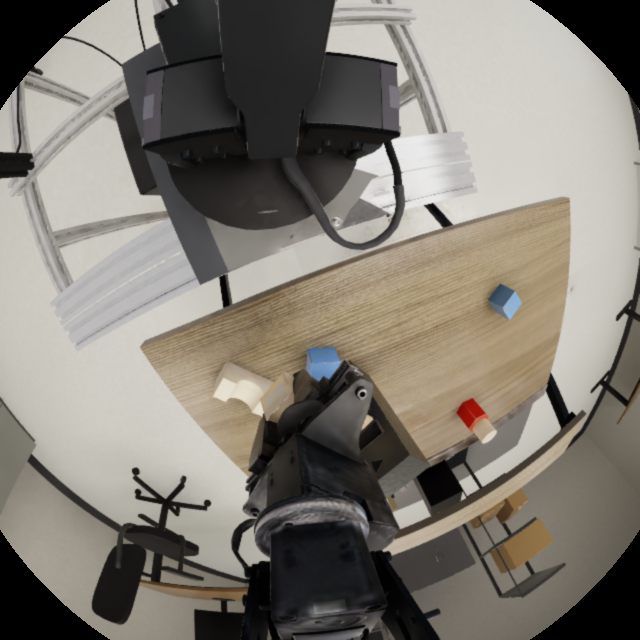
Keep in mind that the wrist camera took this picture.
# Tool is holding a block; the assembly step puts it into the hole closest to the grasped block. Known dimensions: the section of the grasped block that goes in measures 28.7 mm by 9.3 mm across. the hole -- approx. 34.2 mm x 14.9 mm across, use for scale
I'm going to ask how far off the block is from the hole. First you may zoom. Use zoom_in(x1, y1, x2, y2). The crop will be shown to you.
zoom_in(230, 310, 410, 490)
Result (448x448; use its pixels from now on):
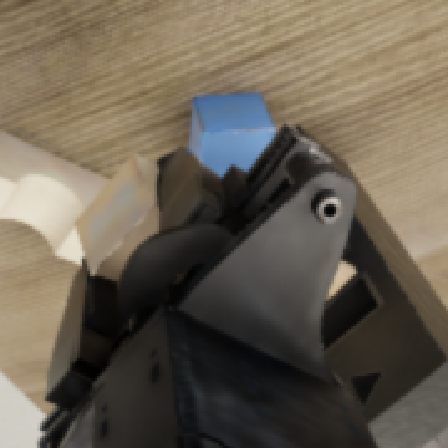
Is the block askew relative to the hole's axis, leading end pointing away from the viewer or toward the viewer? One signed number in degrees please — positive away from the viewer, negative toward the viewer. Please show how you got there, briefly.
Leading end at x=327, y=296
50 mm back along its center line: x=223, y=260
If it were straight, that would be at x=225, y=238
The difference has a component of 7.9 px toward the viewer
At about 1.95 px/mm, that's 7.9 / 1.95 = 4.1 mm
Its back end leans asin(4.1 / 50) = 5° that way, so its leading end points away from the viewer
Answer: +5
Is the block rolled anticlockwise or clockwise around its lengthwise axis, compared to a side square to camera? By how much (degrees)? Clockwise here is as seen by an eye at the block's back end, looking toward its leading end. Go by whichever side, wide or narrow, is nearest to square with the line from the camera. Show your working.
Across its leading end, its midline runs from x=299, y=322 to x=356, y=269
Square to the camera, that would run from x=313, y=335 to x=341, y=258
So it's rolled about 34° clockwise
Answer: clockwise, 34°
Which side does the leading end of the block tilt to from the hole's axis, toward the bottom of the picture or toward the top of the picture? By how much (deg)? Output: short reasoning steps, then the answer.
Leading end at x=327, y=296
50 mm back along its center line: x=223, y=260
If it were straight, that would be at x=225, y=238
The difference has a component of 20.6 px toward the bottom of the picture
At about 3.32 px/mm, that's 20.6 / 3.32 = 6.2 mm
Its back end leans asin(6.2 / 50) = 7° that way, so its leading end points toward the top of the picture
Answer: up, 7°
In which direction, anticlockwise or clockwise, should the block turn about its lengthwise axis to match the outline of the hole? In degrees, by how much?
0°
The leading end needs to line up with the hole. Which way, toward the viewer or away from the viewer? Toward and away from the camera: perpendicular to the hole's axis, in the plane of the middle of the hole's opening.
toward
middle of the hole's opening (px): x=333, y=322
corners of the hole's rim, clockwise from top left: x=291, y=336, x=362, y=276, x=378, y=305, x=304, y=366
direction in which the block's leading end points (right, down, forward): [0.71, 0.48, 0.51]
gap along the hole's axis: 4.9 mm
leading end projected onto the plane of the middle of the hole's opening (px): x=336, y=301
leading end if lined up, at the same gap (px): x=324, y=317
